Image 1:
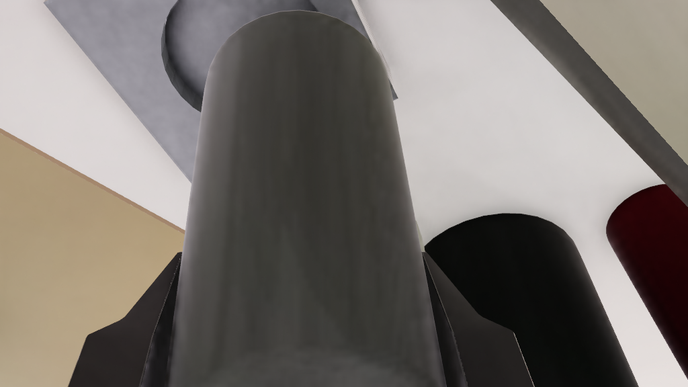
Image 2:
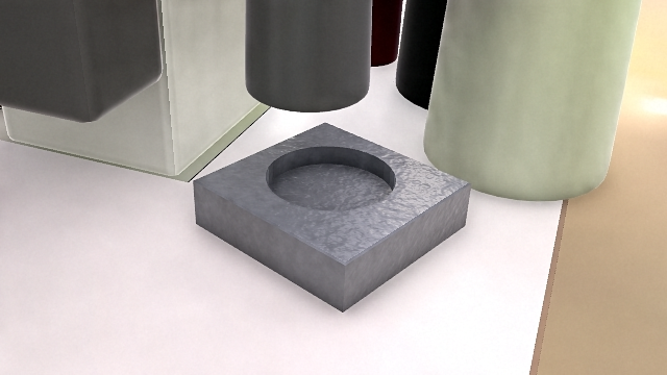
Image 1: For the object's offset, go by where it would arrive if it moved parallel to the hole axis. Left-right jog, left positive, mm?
18.6 mm
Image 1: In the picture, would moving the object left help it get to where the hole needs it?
Yes
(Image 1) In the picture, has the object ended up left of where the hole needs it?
No
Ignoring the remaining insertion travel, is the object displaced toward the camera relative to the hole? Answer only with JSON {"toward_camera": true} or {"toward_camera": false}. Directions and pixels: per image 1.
{"toward_camera": true}
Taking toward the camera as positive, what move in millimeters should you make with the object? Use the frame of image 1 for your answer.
-7.6 mm
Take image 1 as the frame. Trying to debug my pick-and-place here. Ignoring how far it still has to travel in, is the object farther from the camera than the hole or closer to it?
Closer
